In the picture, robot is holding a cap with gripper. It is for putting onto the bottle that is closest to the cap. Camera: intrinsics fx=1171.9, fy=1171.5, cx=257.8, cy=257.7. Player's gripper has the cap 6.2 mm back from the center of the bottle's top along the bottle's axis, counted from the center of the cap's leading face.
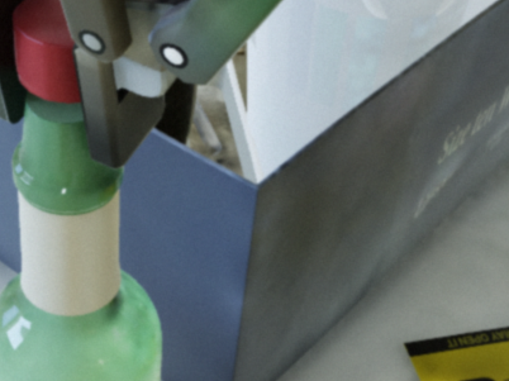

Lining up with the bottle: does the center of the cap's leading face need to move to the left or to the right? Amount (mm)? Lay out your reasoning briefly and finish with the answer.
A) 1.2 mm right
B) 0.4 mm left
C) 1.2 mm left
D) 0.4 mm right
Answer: Leading end at [71, 70], bottle at [66, 97]
Gap along the axis ≈ 6.2 mm
Pushed straight on, it lands at [72, 93]
Its miss has a component of 5.7 px to the right
Scale that way ≈ 4.6 px/mm
Offset = 5.7 / 4.6 = 1.2 mm
=> C

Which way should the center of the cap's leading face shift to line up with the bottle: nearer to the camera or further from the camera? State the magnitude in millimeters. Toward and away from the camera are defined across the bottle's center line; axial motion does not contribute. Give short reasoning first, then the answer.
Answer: Leading end at [71, 70], bottle at [66, 97]
Gap along the axis ≈ 6.2 mm
Pushed straight on, it lands at [72, 93]
Its miss has a component of 4.5 px further from the camera
Scale that way ≈ 2.84 px/mm
Offset = 4.5 / 2.84 = 1.6 mm
=> nearer, 1.6 mm

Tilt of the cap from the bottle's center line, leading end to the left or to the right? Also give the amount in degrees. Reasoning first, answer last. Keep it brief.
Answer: Leading end at [71, 70]
10 mm back along its center line: [70, 32]
If it were straight, that would be at [70, 32]
The difference has a component of 0.3 px to the right
At about 4.8 px/mm, that's 0.3 / 4.8 = 0.1 mm
Its back end leans asin(0.1 / 10) = 1° that way, so its leading end points to the left
=> left, 1 deg
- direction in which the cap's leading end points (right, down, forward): [-0.10, 0.69, 0.71]
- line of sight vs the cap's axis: 53 deg
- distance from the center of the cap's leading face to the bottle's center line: 2.0 mm
